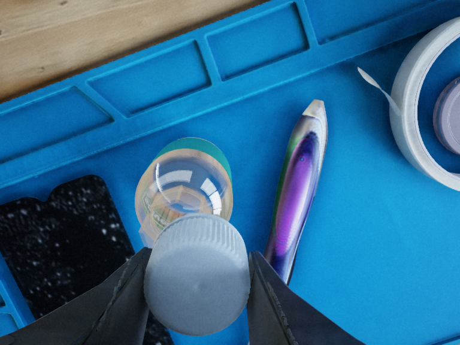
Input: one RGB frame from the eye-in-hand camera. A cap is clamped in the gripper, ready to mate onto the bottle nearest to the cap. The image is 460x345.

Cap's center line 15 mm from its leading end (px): (197, 277)
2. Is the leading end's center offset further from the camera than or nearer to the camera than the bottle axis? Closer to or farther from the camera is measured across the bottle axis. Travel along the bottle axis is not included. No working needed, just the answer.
Further
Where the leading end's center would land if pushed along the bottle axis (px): (201, 243)
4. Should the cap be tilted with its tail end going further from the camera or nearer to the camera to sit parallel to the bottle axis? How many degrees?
0 degrees
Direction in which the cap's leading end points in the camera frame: [-0.02, -0.22, 0.98]
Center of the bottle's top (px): (175, 234)
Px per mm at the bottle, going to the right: 2.8
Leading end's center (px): (200, 257)
